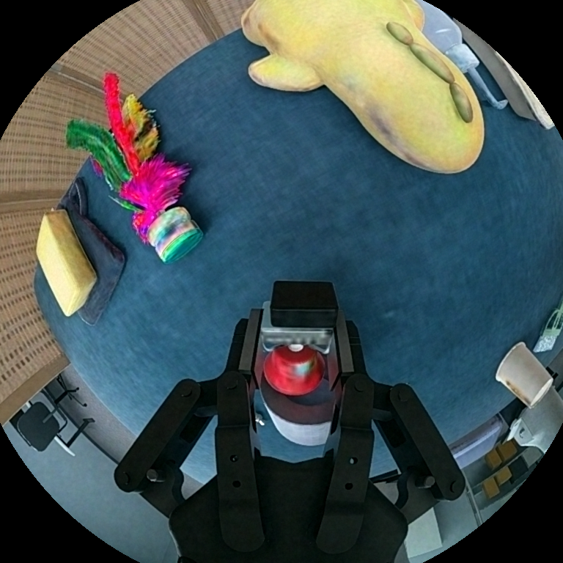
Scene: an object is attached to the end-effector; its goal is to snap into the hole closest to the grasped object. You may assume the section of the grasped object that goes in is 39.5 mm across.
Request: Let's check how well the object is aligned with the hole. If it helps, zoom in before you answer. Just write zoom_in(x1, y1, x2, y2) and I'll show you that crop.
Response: zoom_in(200, 270, 390, 460)
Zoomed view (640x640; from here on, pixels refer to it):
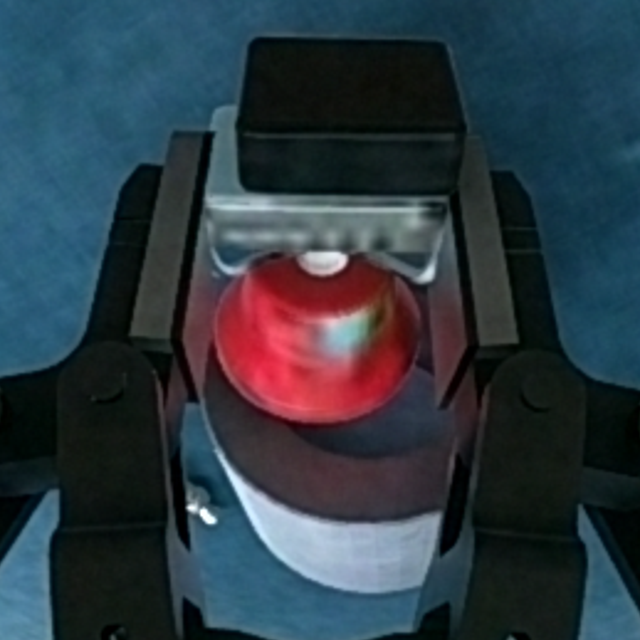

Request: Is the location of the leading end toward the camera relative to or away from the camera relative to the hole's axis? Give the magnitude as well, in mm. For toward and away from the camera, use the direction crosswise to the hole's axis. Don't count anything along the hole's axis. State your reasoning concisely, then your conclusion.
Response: Leading end at (317, 339), hole at (371, 365)
Gap along the axis ≈ 2.2 mm
Pushed straight in, it lands at (318, 344)
Its miss has a component of 27.1 px away from the camera
Scale that way ≈ 4.18 px/mm
Offset = 27.1 / 4.18 = 6.5 mm
Answer: away, 6.5 mm

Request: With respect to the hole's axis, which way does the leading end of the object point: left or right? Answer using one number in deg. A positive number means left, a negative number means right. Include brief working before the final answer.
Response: Leading end at (317, 339)
50 mm back along its center line: (327, 154)
If it were straight, that would be at (286, 155)
The difference has a component of 39.9 px right
At about 6.69 px/mm, that's 39.9 / 6.69 = 6.0 mm
Its back end leans asin(6.0 / 50) = 7° that way, so its leading end points left
Answer: 7

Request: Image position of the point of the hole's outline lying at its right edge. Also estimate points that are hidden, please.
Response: (474, 349)

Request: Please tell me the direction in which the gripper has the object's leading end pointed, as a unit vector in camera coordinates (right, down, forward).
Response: [0.01, 0.83, 0.55]

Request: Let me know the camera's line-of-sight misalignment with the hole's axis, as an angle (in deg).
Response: 31°

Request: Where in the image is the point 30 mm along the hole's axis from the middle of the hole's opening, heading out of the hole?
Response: (364, 272)
